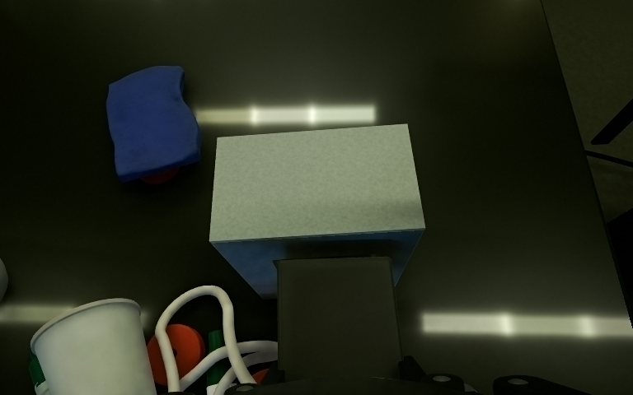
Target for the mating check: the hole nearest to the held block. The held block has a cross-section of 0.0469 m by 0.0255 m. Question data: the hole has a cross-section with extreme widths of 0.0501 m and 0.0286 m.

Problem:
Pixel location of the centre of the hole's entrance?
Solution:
(325, 265)
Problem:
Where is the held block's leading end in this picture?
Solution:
(331, 265)
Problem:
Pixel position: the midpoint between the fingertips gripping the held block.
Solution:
(343, 385)
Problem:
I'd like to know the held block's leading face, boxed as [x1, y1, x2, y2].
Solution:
[276, 255, 391, 273]
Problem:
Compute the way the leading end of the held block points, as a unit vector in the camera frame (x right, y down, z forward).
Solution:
[-0.05, -0.91, 0.40]
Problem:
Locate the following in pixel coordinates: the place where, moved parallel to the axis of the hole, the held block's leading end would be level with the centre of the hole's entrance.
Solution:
(330, 247)
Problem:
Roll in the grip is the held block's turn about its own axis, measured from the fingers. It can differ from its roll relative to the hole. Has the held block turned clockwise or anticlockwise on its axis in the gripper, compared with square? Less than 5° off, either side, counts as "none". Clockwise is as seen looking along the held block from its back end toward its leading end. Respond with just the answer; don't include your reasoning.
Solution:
clockwise
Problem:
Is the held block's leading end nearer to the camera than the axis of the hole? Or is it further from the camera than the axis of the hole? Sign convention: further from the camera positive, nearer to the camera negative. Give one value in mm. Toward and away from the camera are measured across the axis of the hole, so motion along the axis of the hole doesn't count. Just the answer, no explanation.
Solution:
-27.6
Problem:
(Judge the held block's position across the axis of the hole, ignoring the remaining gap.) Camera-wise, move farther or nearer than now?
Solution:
Farther
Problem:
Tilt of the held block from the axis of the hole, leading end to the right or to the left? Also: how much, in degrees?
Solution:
0°
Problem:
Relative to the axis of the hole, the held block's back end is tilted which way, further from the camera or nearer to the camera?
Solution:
further
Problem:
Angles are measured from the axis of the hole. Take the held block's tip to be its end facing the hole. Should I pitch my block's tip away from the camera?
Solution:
Yes.
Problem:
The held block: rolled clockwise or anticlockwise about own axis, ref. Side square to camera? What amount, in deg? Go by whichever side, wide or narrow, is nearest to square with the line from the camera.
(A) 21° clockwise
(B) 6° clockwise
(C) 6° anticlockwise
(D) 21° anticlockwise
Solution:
B
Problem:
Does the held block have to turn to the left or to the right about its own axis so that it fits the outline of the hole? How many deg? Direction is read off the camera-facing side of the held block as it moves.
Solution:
left, 7°
